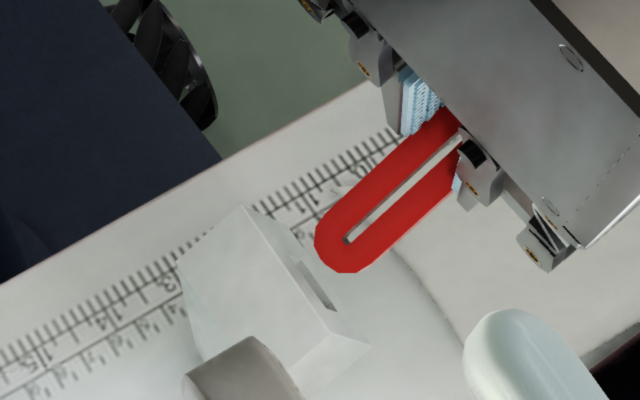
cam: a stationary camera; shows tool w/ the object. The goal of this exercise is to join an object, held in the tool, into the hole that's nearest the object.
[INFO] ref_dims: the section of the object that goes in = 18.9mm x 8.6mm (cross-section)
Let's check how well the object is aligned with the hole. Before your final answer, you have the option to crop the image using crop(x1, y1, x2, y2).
crop(220, 110, 510, 400)
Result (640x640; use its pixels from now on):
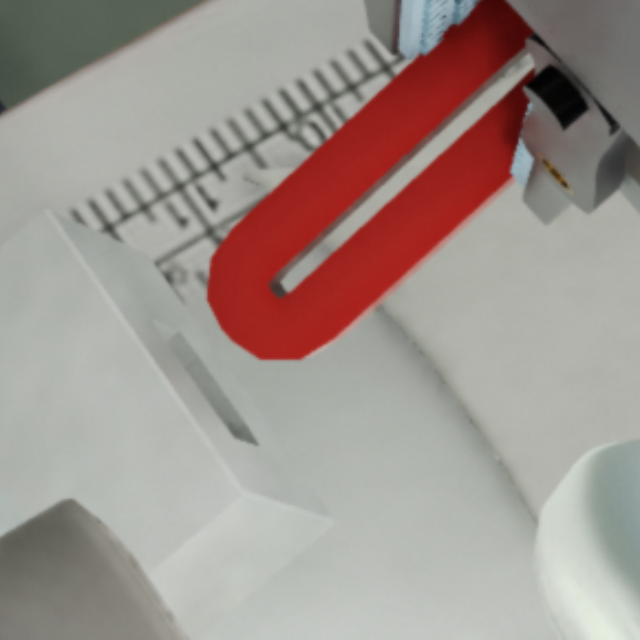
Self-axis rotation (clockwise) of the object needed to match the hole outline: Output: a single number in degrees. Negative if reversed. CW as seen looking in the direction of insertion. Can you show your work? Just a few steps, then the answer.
Across its leading end, its midline runs from (205, 300) to (261, 365)
Matched to the hole, that would run from (209, 301) to (257, 364)
So it's rolled about 17° counterclockwise
Final answer: +17
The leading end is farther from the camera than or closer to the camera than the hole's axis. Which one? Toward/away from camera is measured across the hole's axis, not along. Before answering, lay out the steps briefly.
Leading end at (233, 333), hole at (206, 383)
Gap along the axis ≈ 7.7 mm
Pushed straight in, it lands at (188, 371)
Its miss has a component of 6.0 px closer to the camera
Scale that way ≈ 1.81 px/mm
Offset = 6.0 / 1.81 = 3.3 mm
Final answer: closer
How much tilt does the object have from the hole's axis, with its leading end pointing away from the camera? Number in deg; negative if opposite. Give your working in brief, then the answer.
If it were straight, the object would be seen about 78° from end-on
It's seen about 78° from end-on
Its rear end leans 78 - 78 = 0°
Final answer: 0
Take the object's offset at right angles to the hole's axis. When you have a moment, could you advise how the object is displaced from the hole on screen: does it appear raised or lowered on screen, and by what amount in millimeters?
Raised, 2.6 mm
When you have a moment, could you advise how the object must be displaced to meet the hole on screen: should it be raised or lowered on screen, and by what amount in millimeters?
Lowered, 2.6 mm
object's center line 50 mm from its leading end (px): (525, 65)
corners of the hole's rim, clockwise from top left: (149, 318), (180, 331), (262, 447), (232, 437)
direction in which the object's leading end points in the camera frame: [-0.72, 0.67, 0.18]
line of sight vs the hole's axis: 77 degrees
